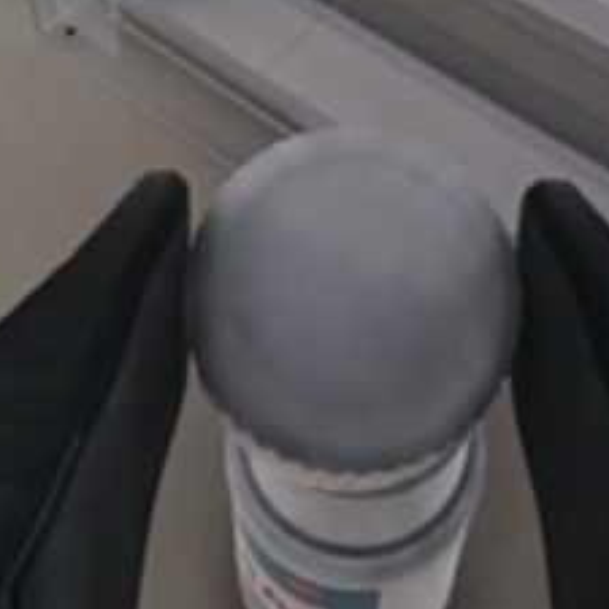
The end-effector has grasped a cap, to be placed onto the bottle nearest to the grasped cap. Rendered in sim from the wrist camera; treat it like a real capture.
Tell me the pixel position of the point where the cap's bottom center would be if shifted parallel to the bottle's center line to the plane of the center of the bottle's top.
(341, 387)
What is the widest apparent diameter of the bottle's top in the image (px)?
239 px
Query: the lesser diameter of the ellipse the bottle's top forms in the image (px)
230 px
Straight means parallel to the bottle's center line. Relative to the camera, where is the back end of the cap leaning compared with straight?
Toward the camera
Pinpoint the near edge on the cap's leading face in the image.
(330, 491)
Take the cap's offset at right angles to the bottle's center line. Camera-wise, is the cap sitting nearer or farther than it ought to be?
nearer
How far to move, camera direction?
2 mm away from the camera.
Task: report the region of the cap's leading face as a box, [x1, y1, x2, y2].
[193, 176, 495, 492]
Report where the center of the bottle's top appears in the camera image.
(361, 373)
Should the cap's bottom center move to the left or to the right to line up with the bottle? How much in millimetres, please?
right, 2 mm
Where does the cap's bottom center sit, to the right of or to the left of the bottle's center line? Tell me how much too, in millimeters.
left, 2 mm
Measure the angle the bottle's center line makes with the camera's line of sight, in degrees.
25°
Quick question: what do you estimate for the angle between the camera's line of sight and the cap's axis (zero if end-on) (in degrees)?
12°
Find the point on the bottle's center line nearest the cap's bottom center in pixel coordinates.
(367, 308)
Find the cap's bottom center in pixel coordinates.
(345, 323)
